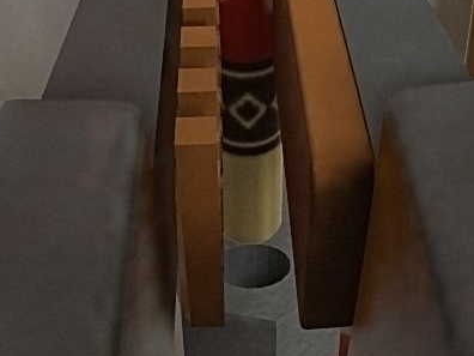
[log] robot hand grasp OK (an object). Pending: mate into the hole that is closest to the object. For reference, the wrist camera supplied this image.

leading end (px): (249, 226)
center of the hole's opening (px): (252, 265)
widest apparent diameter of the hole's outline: 76 px
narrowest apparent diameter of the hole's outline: 44 px
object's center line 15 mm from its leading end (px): (247, 114)
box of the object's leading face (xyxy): [217, 204, 281, 248]
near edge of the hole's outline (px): (253, 288)
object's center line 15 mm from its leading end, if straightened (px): (246, 99)
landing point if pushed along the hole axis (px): (249, 282)
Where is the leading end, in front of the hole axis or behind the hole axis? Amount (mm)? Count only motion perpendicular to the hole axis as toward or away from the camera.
3.2 mm in front
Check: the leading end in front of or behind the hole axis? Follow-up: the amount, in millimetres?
3.2 mm in front
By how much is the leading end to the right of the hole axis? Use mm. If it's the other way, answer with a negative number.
-0.3
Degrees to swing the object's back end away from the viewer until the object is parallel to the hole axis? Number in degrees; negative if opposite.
10.8
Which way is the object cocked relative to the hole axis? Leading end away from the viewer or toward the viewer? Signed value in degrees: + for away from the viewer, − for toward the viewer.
10.8
